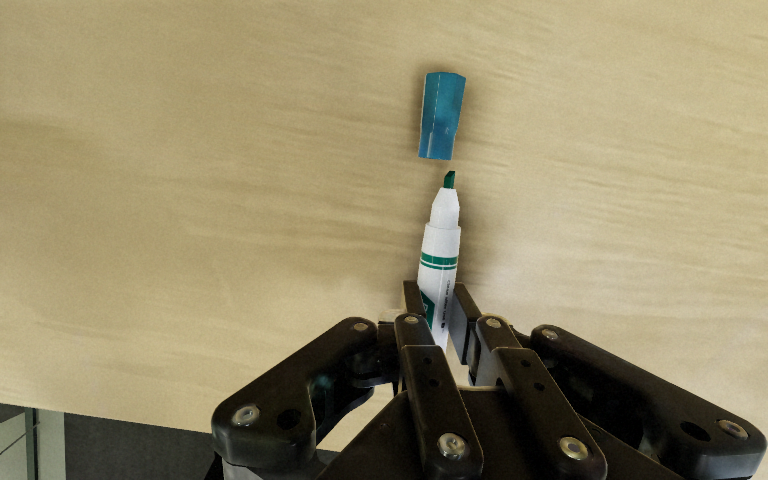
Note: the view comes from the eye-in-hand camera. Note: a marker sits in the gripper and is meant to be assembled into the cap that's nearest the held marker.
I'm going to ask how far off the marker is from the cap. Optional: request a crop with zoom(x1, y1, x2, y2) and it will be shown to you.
zoom(400, 140, 500, 240)
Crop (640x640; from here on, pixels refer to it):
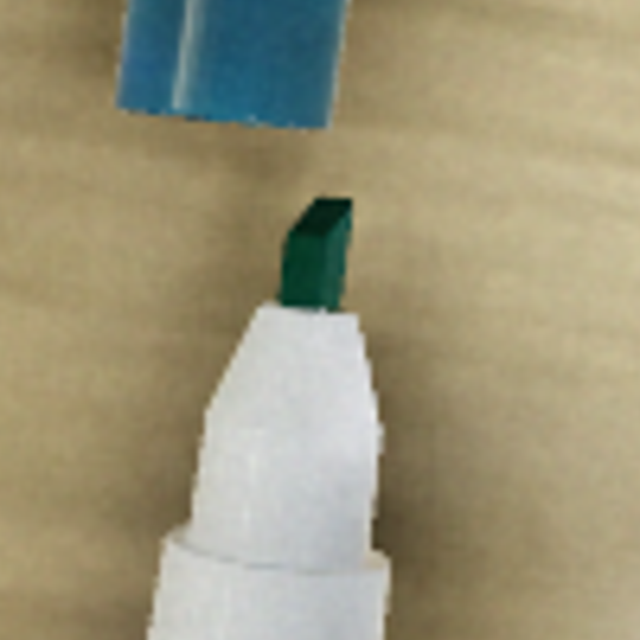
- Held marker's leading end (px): [328, 196]
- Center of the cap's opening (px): [221, 121]
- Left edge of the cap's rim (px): [125, 111]
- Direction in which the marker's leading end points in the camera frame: [0.09, -0.97, -0.25]
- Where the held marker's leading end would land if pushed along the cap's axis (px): [337, 133]
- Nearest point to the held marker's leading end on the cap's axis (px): [213, 185]

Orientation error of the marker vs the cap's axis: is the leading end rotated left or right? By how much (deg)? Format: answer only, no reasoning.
Left, 1°
